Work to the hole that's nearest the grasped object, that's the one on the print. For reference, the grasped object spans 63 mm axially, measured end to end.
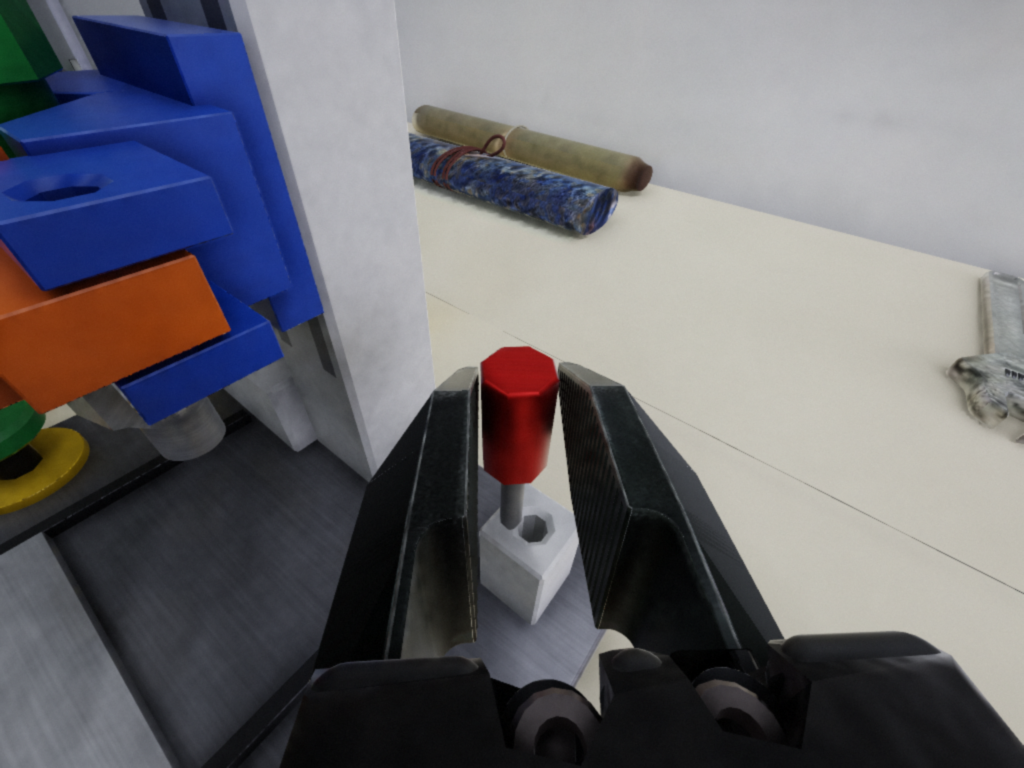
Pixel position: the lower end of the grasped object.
(510, 526)
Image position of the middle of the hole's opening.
(532, 525)
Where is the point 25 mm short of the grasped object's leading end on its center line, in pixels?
(512, 478)
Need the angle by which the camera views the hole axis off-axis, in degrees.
29.6
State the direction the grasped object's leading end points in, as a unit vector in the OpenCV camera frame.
[-0.03, 0.72, 0.69]
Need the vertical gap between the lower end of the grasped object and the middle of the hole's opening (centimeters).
0.29
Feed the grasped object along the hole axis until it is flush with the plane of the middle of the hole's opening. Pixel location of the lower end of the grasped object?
(509, 531)
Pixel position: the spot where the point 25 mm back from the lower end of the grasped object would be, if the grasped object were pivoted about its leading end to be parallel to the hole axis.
(514, 476)
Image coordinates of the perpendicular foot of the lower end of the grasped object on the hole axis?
(533, 520)
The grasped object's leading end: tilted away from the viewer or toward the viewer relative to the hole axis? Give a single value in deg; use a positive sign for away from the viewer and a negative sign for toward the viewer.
+1.4
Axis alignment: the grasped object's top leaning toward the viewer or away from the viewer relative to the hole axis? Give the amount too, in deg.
1.4° toward
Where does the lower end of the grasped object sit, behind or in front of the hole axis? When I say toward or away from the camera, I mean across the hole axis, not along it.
in front
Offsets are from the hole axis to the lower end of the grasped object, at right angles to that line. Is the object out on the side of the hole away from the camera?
No
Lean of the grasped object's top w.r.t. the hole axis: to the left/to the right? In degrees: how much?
0.5° left
